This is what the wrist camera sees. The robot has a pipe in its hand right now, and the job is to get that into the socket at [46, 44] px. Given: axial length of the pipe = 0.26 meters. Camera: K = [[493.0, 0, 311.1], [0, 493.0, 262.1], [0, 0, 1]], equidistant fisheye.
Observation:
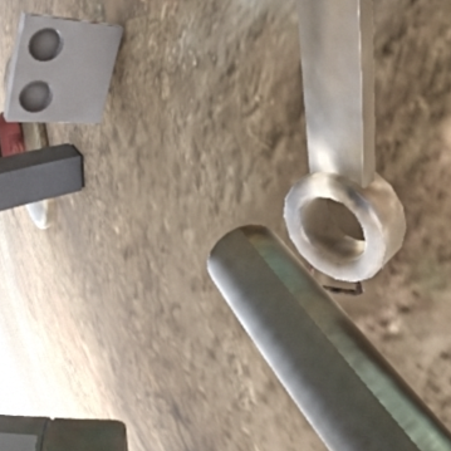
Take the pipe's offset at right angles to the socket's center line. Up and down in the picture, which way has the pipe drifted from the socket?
Down

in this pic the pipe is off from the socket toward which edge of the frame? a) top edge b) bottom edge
b

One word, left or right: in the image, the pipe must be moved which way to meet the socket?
right

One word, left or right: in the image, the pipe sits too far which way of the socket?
left

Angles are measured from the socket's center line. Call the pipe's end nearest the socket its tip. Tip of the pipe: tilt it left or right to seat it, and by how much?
Left by 10°

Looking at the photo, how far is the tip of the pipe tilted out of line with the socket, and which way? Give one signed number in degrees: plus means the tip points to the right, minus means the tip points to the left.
10°
